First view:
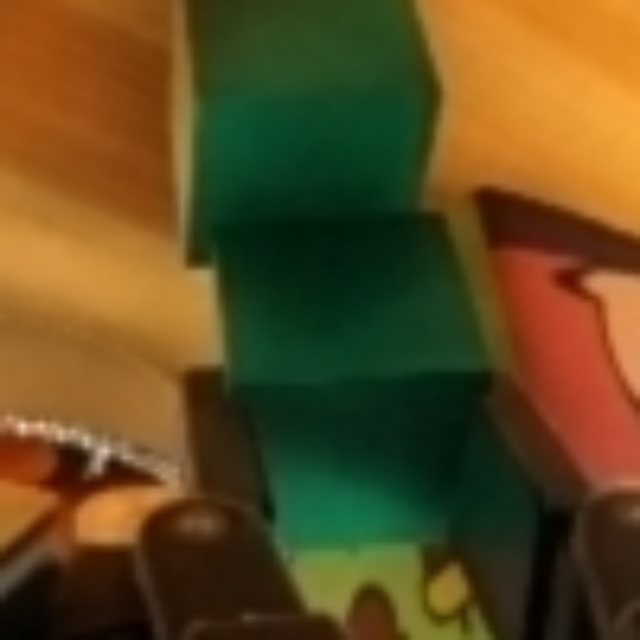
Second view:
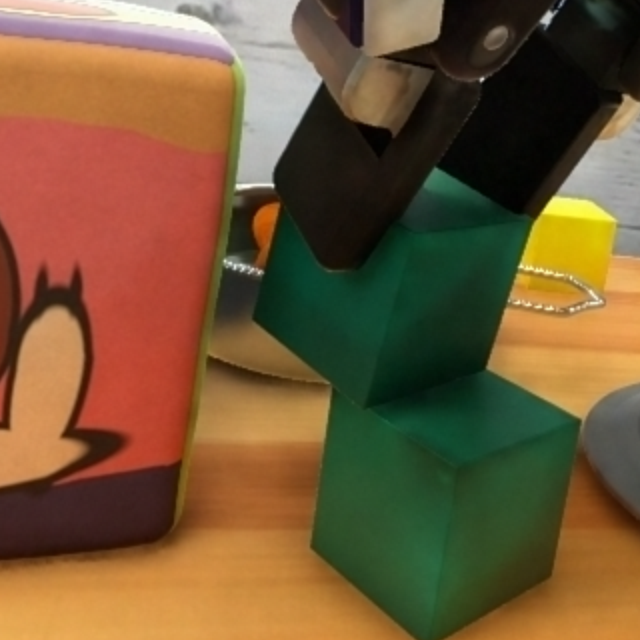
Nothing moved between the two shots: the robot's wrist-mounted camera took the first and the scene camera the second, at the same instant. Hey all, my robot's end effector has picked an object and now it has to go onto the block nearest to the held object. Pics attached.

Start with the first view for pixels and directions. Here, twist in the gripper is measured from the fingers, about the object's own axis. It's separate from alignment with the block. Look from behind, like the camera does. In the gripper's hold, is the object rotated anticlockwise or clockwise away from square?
It's rotated anticlockwise by 4.5 degrees.

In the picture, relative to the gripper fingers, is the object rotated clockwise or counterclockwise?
It's rotated counterclockwise.

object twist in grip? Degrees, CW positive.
-4.5°

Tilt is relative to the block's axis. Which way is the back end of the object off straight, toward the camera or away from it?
Toward the camera, by 8.9°.

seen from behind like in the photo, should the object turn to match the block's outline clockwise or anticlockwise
clockwise

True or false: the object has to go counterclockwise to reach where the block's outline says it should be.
False.

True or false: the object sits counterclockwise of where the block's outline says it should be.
True.

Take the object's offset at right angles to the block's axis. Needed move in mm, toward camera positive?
18.9 mm

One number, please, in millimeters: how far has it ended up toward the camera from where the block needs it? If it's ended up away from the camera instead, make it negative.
-18.9 mm
